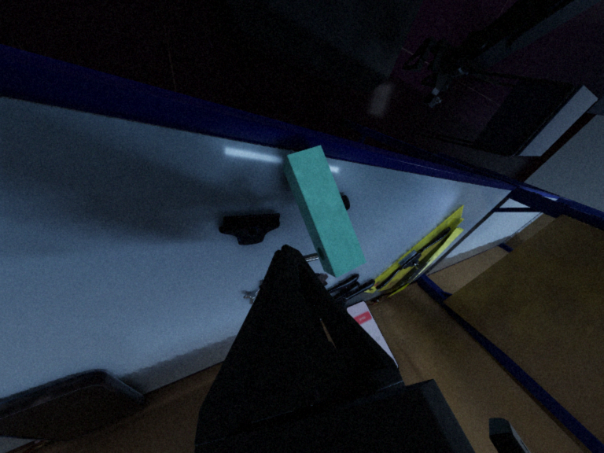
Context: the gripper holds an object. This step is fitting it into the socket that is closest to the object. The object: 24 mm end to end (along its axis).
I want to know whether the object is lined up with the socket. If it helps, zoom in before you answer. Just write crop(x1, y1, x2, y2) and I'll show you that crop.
crop(260, 200, 360, 300)
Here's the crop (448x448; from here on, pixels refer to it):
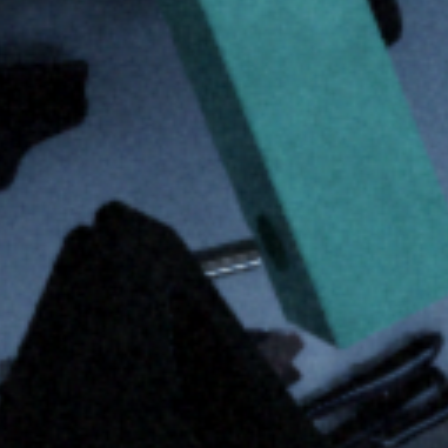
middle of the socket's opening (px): x=271, y=243
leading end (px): x=257, y=252
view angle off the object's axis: 76.0°
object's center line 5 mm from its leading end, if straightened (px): x=229, y=265
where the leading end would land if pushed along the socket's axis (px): x=269, y=246

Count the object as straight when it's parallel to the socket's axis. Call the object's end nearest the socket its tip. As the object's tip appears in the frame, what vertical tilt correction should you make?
Tip tilted up

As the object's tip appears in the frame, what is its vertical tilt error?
Tip tilted down
